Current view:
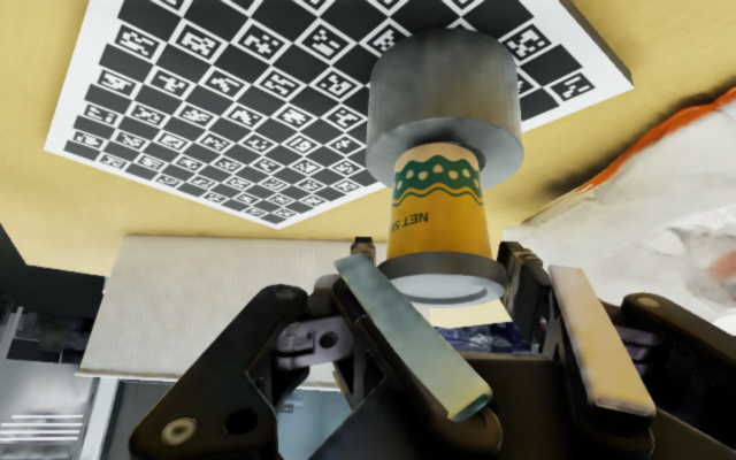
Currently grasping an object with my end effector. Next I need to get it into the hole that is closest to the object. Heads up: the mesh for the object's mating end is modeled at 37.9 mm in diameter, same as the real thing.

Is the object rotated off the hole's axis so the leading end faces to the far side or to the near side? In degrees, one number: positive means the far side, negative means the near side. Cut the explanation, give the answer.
3
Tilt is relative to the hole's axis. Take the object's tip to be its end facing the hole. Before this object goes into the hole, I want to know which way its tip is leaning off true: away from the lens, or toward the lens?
Away from the lens
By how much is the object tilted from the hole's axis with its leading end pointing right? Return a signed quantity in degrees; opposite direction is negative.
-1
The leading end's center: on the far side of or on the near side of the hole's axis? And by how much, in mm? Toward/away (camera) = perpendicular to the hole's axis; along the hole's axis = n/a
Near side, 9.5 mm
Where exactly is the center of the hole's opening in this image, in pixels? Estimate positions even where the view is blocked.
(442, 164)
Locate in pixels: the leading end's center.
(435, 166)
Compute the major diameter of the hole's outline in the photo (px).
86 px
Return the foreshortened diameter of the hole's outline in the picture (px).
42 px
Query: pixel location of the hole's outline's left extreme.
(399, 166)
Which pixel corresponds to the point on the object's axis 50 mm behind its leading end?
(438, 277)
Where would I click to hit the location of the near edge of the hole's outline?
(442, 141)
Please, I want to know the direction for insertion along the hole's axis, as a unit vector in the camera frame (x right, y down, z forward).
[0.05, -0.94, 0.35]
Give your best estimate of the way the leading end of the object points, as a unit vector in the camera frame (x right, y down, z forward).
[0.04, -0.91, 0.40]
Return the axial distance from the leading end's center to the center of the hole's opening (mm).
6.0 mm
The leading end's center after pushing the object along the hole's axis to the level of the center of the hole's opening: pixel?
(435, 154)
